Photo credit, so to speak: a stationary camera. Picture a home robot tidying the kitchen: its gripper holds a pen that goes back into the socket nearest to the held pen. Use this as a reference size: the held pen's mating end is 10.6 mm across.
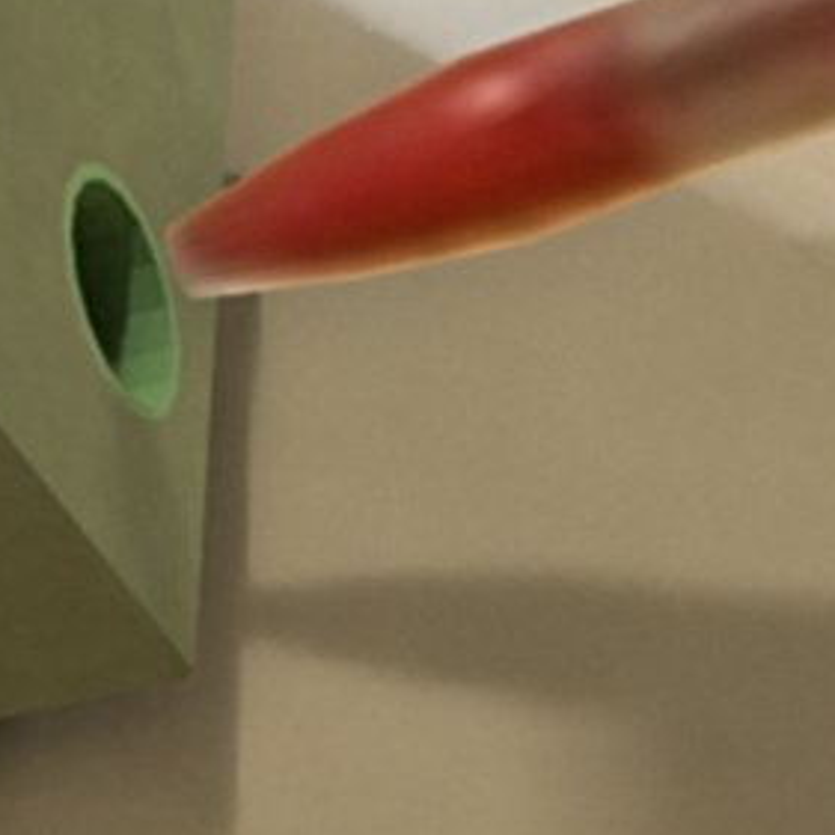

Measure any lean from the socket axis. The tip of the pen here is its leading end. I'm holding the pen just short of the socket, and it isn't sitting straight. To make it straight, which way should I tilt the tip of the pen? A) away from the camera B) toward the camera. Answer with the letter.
B
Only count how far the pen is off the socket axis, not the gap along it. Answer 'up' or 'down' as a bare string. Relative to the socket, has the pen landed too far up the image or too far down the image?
up
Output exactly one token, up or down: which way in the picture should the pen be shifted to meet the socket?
down
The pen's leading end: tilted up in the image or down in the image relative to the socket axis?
Down
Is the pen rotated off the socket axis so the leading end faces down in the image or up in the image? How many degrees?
Down, 5°
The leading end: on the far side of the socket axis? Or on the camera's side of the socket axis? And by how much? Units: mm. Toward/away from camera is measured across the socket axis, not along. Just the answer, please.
Camera's side, 1 mm
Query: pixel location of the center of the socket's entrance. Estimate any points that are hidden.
(124, 292)
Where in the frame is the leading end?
(183, 262)
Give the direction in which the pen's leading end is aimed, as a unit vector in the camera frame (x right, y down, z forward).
[-0.92, 0.25, 0.31]
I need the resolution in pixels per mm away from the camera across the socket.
6.3
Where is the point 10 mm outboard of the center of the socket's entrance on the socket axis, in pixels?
(283, 252)
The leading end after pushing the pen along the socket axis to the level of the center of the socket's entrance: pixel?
(116, 279)
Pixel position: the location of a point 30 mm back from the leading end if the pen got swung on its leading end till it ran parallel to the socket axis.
(689, 135)
